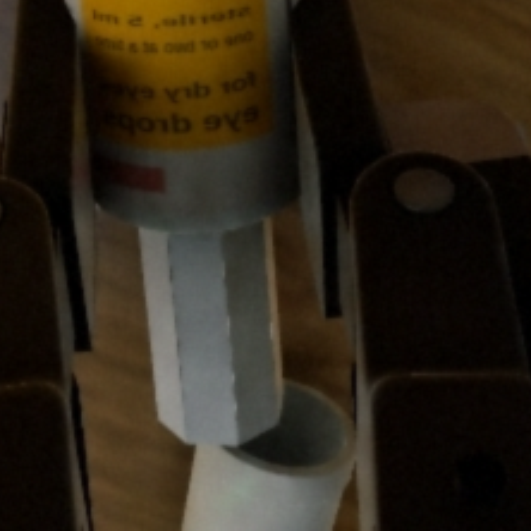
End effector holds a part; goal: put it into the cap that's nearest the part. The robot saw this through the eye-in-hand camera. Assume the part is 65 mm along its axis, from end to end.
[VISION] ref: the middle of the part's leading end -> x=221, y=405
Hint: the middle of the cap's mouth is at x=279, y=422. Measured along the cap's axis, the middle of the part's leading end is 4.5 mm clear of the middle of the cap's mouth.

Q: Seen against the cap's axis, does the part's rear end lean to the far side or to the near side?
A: Near side

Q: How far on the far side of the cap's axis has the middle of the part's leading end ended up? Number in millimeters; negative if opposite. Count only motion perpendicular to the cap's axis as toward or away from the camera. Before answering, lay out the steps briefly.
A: Leading end at x=221, y=405, cap at x=279, y=422
Gap along the axis ≈ 4.5 mm
Pushed straight in, it lands at x=214, y=438
Its miss has a component of 32.8 px to the near side
Scale that way ≈ 5.04 px/mm
Offset = 32.8 / 5.04 = 6.5 mm
Answer: -6.5

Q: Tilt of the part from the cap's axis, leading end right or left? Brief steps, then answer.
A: Leading end at x=221, y=405
30 mm back along its center line: x=201, y=173
If it were straight, that would be at x=272, y=174
The difference has a component of 69.0 px left
At about 9.07 px/mm, that's 69.0 / 9.07 = 7.6 mm
Its rear end leans asin(7.6 / 30) = 15° that way, so its leading end points right
Answer: Right
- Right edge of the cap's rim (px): x=346, y=440
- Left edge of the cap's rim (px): x=214, y=404
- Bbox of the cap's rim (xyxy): [213, 381, 346, 466]
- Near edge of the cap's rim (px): x=271, y=463
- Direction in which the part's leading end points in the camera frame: [0.08, 0.95, 0.29]
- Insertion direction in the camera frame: [-0.18, 0.95, 0.26]
